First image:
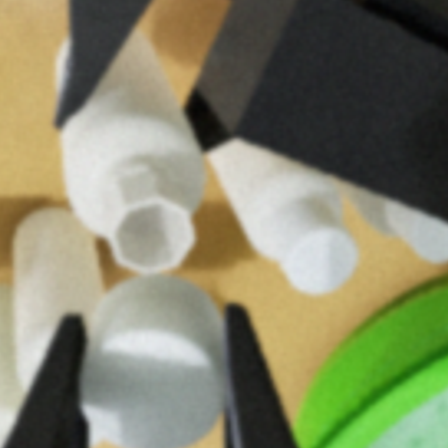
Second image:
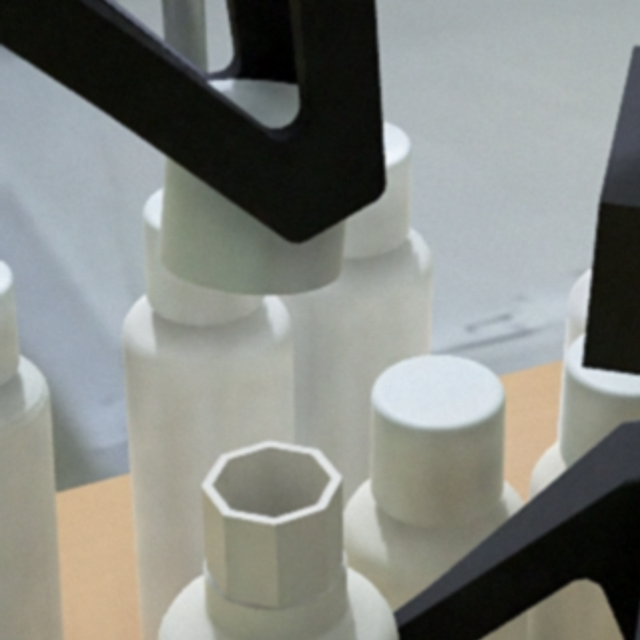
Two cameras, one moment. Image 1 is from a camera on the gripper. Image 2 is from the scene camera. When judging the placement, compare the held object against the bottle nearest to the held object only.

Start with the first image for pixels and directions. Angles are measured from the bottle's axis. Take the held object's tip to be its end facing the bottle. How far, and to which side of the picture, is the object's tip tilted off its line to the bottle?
8° to the right

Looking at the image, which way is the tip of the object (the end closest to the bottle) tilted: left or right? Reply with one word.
right

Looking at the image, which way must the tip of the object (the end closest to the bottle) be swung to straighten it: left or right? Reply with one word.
left

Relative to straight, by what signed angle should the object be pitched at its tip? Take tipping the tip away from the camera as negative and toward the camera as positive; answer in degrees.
+10°

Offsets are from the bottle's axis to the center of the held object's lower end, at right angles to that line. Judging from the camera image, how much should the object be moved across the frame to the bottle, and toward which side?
4 mm toward the right

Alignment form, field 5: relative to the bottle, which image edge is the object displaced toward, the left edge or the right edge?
Left edge
